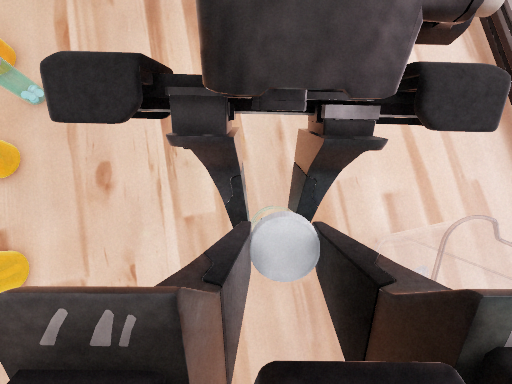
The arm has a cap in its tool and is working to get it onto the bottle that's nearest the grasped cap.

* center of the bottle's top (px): (277, 232)
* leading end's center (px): (283, 243)
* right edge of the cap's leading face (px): (317, 244)
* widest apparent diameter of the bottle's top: 55 px
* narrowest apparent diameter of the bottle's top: 53 px
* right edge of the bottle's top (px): (304, 232)
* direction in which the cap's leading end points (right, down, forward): [0.03, -0.22, 0.98]
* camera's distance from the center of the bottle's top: 11.1 cm
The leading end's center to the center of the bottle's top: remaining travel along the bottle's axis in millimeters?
Unclear from nearly end-on: roughly 0 to 11 mm. A side view would settle it.
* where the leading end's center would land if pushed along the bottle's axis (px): (280, 242)
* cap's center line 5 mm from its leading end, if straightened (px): (285, 243)
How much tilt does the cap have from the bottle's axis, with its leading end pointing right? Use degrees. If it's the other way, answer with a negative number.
4
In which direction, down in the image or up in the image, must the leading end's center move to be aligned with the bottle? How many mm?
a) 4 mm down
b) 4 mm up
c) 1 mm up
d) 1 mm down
b
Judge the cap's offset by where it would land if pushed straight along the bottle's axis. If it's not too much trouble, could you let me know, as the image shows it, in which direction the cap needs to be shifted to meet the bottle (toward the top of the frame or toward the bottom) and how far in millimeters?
Toward the top of the frame, 4 mm
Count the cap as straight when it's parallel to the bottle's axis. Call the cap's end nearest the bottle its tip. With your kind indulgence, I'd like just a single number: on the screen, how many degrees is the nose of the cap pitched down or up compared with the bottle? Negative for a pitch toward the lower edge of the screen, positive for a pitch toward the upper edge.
+22°
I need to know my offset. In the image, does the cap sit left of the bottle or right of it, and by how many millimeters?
Right of it, 1 mm
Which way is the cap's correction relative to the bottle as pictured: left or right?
Left
